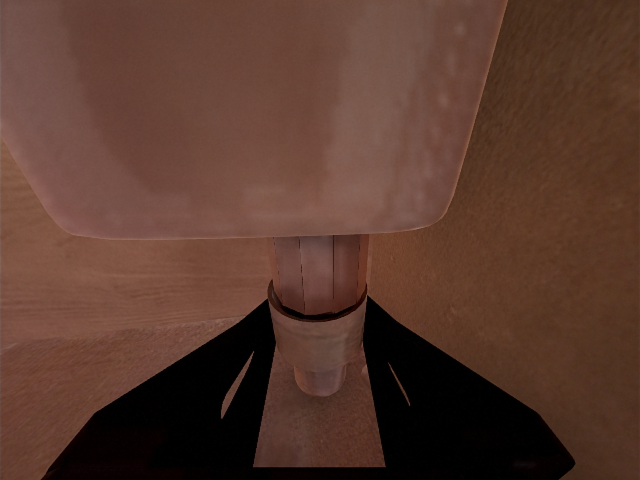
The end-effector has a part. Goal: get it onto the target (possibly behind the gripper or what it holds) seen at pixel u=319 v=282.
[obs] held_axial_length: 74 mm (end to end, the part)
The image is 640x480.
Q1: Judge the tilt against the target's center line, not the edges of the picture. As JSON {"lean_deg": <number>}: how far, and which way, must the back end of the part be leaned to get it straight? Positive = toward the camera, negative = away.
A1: {"lean_deg": 2}
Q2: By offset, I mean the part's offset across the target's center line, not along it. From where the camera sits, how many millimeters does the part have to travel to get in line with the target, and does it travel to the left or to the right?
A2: 1.0 mm, to the right
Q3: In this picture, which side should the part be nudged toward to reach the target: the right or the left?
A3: It should be nudged toward the right.
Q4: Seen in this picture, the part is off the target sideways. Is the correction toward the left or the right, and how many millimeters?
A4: Toward the right, 1.0 mm
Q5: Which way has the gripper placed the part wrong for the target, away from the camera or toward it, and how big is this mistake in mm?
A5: Away from the camera, 1.8 mm.
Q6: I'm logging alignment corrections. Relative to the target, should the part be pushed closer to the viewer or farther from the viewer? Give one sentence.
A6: It should be pushed closer to the viewer.
